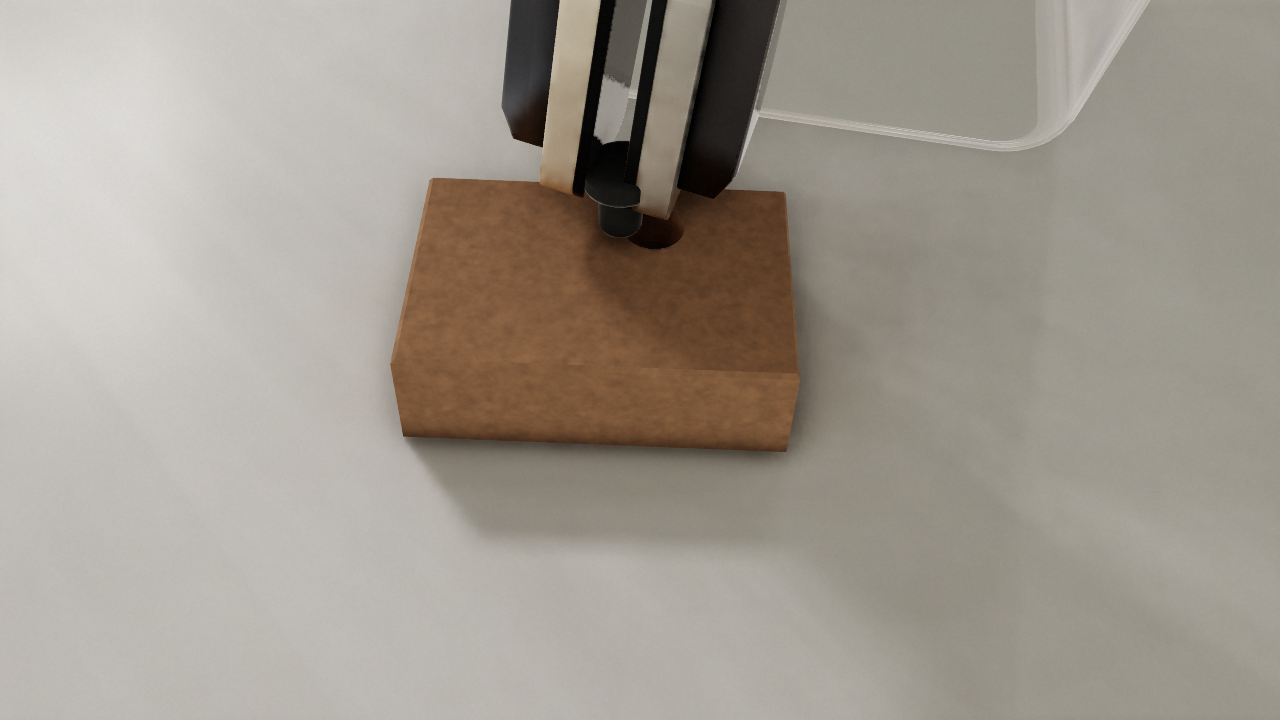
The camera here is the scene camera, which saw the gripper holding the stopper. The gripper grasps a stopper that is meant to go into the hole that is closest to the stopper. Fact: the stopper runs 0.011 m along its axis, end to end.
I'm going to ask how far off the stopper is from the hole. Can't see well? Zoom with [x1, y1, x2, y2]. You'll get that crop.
[520, 70, 720, 270]
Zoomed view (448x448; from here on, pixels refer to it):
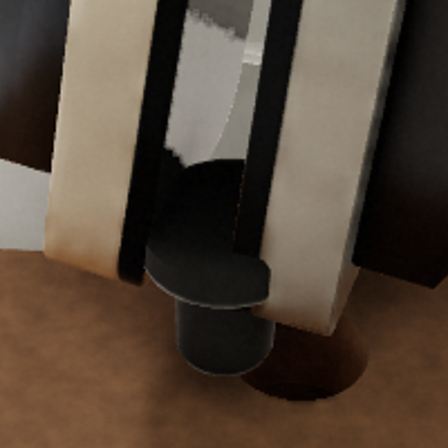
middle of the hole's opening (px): (299, 350)
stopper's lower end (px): (225, 348)
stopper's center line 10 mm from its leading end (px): (227, 224)
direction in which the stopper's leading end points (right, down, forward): [-0.02, 0.65, 0.76]
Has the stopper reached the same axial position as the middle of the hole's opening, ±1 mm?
yes
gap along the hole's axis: 0.6 mm
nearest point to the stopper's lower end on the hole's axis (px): (299, 343)
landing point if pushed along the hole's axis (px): (224, 355)
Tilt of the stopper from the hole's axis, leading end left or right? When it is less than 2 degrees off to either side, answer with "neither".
neither
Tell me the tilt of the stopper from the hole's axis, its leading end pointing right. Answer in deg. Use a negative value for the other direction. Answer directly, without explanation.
0
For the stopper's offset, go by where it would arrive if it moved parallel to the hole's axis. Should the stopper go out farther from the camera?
Yes
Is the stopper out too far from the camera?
No
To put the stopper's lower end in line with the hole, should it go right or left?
right
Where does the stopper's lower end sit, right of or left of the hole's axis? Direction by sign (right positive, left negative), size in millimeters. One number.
-4.6
